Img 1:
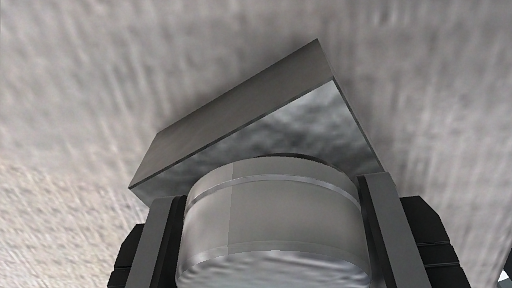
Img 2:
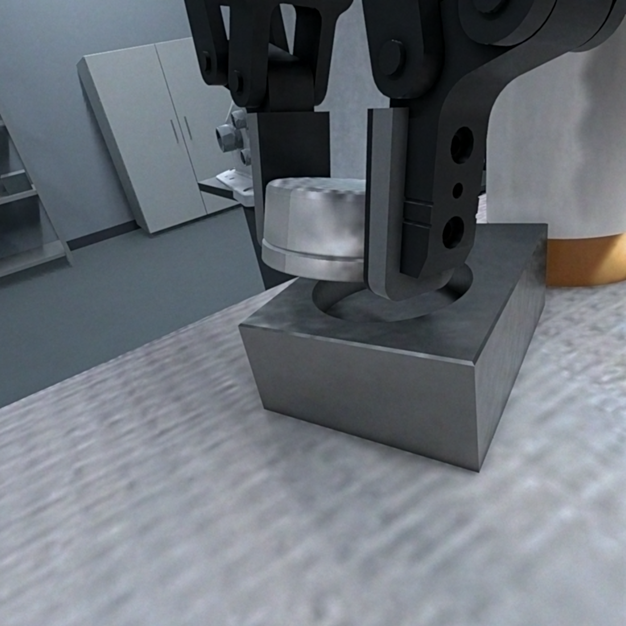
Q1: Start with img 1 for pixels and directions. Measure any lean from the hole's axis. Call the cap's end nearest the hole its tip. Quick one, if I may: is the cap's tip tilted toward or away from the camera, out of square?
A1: Toward

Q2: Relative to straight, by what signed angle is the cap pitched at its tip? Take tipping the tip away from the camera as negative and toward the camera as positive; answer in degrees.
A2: +16°

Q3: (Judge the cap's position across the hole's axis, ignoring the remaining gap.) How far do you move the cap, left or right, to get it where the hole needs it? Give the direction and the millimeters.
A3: 2.7 mm right

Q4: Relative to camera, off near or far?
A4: Near

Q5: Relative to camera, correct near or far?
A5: Far

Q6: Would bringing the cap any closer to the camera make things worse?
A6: Yes
